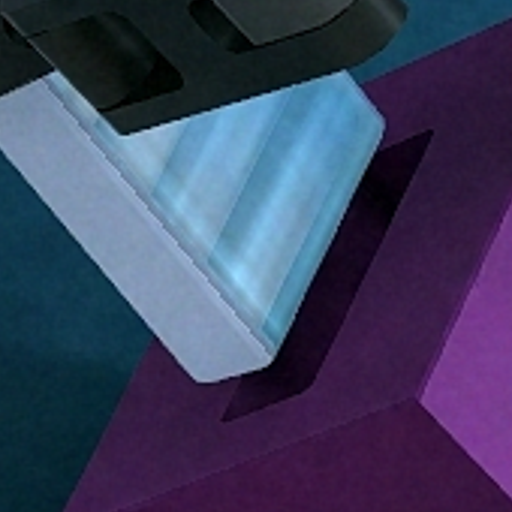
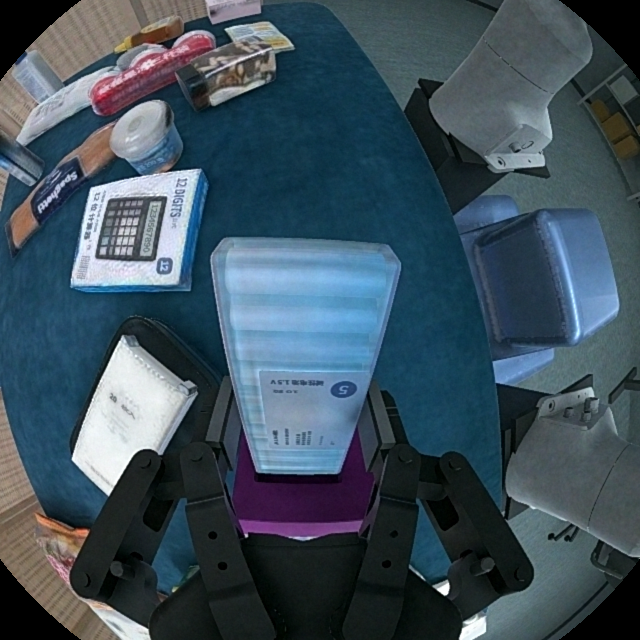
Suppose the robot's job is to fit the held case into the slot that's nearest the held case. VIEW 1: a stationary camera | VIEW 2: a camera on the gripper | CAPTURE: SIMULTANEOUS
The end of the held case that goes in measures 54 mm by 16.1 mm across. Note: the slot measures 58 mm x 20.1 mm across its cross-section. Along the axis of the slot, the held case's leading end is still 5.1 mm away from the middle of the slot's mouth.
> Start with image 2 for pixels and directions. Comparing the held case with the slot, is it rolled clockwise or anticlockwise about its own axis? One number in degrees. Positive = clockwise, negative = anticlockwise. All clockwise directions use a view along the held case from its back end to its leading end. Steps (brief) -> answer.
Across its leading end, its midline runs from (257, 462) to (338, 463)
Matched to the slot, that would run from (257, 462) to (338, 464)
So it's rolled about 0°
Answer: 0

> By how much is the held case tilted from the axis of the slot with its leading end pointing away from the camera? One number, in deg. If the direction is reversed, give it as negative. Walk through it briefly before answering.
Leading end at (298, 464)
50 mm back along its center line: (299, 427)
If it were straight, that would be at (299, 418)
The difference has a component of 8.4 px nearer to the camera
At about 1.49 px/mm, that's 8.4 / 1.49 = 5.6 mm
Its back end leans asin(5.6 / 50) = 6° that way, so its leading end points further from the camera
Answer: 6

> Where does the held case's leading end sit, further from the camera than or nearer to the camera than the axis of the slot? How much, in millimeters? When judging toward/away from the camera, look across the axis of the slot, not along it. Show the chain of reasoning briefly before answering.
Image 2: leading end at (298, 464), slot at (298, 470)
Image 1: leading end at (297, 256), slot at (329, 274)
Let g be the gap along the axis, d the offset away from image 2's camera, and s the offset to the right in image 2
s ≈ -0.1 mm
In image 2 it looks 4.4 mm out along the axis: 0.47 g + 0.88 d = 4.4
In image 1 it looks 5.3 mm out along the axis: 0.93 g + 0.28 d + 0.26 s = 5.3
Solving: g = 5.0 mm, d = 2.3 mm
Answer: 2.3 mm further

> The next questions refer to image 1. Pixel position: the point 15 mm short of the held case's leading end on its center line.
(241, 186)

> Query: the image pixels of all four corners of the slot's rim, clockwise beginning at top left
(346, 165), (437, 125), (310, 389), (217, 426)

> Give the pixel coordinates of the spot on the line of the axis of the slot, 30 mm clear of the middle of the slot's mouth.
(200, 139)

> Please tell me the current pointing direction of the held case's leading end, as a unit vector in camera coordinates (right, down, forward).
[0.56, 0.69, 0.47]

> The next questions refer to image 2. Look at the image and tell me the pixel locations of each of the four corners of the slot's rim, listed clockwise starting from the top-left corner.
(256, 456), (339, 458), (342, 483), (253, 481)

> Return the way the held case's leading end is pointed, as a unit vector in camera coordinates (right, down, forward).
[-0.07, 0.80, 0.60]

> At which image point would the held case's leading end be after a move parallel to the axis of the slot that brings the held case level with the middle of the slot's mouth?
(298, 467)

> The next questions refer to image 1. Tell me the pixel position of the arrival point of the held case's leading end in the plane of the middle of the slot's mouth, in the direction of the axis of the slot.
(318, 278)

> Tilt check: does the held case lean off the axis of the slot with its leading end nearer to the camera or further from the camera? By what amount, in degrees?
5° further

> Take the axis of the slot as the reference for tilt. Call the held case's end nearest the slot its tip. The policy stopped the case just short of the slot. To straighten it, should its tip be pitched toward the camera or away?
Its tip should be pitched toward the camera.
